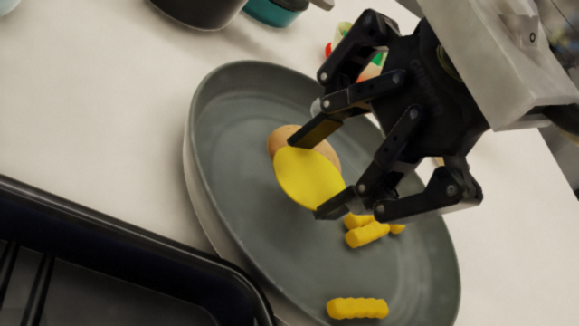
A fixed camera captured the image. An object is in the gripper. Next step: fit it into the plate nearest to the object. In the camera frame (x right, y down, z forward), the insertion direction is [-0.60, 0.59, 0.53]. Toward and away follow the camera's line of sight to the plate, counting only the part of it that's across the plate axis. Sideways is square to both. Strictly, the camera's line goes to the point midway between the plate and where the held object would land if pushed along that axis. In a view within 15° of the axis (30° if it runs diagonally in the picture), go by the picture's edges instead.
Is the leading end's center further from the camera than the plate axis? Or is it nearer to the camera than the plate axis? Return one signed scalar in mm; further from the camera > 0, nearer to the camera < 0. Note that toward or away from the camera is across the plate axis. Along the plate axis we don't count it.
-26

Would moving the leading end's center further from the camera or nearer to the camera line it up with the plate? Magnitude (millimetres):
further, 26 mm

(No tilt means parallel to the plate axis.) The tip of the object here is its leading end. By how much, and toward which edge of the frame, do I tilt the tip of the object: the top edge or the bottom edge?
4° toward the bottom edge

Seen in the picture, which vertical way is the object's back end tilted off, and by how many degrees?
Down, 4°

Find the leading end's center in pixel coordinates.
[310, 179]

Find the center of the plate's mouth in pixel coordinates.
[339, 187]

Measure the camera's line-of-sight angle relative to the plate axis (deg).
60°

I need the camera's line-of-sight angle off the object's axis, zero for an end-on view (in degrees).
57°

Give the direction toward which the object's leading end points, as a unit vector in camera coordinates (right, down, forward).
[-0.64, 0.54, 0.55]

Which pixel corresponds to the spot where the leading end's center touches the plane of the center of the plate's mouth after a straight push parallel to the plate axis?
[308, 180]
